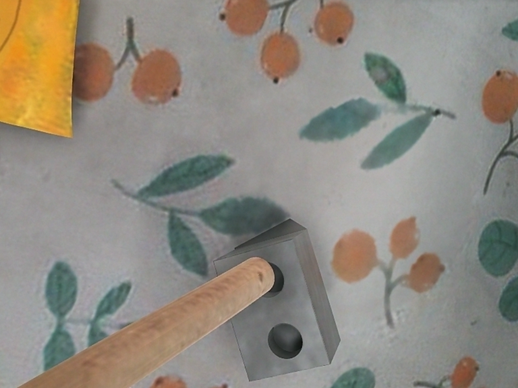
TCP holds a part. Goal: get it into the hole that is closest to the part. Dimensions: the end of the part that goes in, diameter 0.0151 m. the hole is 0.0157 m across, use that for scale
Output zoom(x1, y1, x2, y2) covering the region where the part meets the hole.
zoom(190, 200, 310, 320)
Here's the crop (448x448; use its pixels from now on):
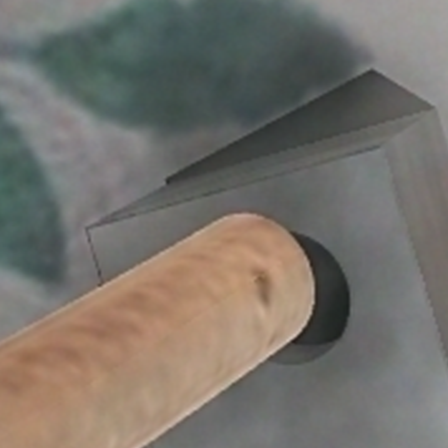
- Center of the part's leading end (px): (255, 278)
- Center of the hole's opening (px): (285, 298)
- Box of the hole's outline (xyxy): [221, 231, 349, 364]
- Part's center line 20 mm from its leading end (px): (167, 336)
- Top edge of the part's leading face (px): (252, 211)
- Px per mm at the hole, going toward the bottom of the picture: 8.5
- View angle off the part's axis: 32°
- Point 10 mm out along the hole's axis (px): (263, 316)
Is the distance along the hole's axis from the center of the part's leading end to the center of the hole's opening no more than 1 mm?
No
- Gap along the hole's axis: 18 mm
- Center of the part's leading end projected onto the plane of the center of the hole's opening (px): (295, 248)
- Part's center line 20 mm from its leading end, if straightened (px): (204, 318)
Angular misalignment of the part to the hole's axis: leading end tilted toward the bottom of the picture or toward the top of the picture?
Up
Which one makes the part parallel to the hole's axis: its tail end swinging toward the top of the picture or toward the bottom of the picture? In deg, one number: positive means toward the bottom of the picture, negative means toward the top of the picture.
-6
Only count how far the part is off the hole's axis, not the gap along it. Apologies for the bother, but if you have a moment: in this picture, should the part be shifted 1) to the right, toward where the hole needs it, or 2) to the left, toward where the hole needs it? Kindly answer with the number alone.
2
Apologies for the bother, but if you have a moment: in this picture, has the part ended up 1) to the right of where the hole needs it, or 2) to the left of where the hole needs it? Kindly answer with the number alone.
1
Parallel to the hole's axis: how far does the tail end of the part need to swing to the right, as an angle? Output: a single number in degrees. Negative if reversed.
12
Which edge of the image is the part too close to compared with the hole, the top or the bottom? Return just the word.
top
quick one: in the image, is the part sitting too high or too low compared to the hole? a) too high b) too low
a
